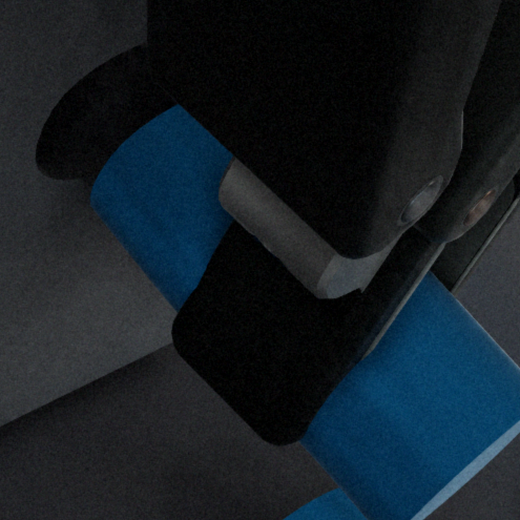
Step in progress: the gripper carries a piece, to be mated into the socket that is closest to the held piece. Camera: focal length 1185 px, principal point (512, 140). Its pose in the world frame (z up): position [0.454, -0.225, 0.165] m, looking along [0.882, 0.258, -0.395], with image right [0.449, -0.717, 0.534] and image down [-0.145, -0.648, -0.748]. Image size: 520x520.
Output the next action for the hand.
Tilt the piece's back end 3.7° right and 2.8° closer to the camera, pivoting on its leading end. Move the piece 0.0008 m left and 0.0029 m closer to the camera. Then guide it straight in.
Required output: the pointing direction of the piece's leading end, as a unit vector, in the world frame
[0.00, 1.00, 0.08]
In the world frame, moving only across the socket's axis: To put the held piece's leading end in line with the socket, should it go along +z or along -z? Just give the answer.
+z
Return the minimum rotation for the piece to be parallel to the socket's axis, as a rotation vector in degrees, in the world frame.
[-5, 0, 0]
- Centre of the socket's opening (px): (138, 107)
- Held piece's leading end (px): (188, 148)
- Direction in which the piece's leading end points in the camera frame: [-0.67, -0.71, 0.22]
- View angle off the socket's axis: 61.3°
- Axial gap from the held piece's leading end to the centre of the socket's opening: 0.0081 m
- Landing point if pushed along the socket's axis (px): (150, 110)
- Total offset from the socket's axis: 0.0030 m
